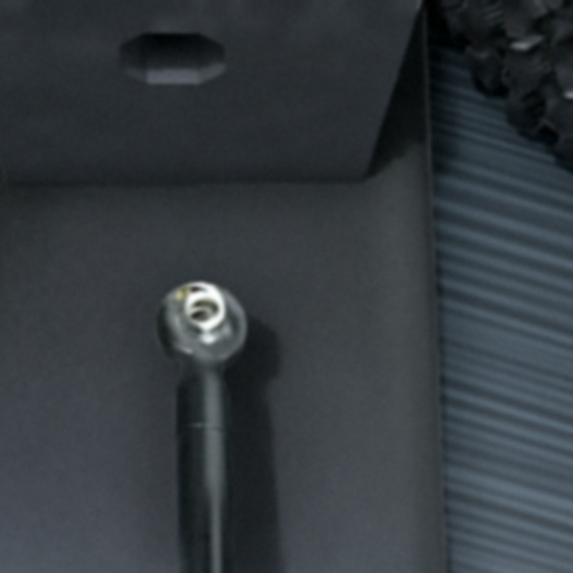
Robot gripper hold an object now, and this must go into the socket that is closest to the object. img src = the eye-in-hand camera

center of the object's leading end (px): [199, 290]
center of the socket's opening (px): [172, 59]
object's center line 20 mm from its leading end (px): [203, 456]
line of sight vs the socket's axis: 55.4 degrees
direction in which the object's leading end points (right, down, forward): [-0.04, -0.93, 0.36]
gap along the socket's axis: 22.1 mm
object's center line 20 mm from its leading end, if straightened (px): [204, 469]
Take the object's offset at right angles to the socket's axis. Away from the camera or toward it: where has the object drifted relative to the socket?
Away from it
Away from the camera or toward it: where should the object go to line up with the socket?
Toward it
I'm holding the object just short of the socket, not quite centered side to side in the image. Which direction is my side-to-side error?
Rightward.
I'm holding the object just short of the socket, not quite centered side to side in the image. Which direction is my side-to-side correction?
Leftward.
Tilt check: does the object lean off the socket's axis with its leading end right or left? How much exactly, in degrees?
0.2 degrees right
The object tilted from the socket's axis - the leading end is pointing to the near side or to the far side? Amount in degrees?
10.7 degrees to the far side
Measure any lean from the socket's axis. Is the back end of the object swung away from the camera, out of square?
No
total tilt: 10.7 degrees
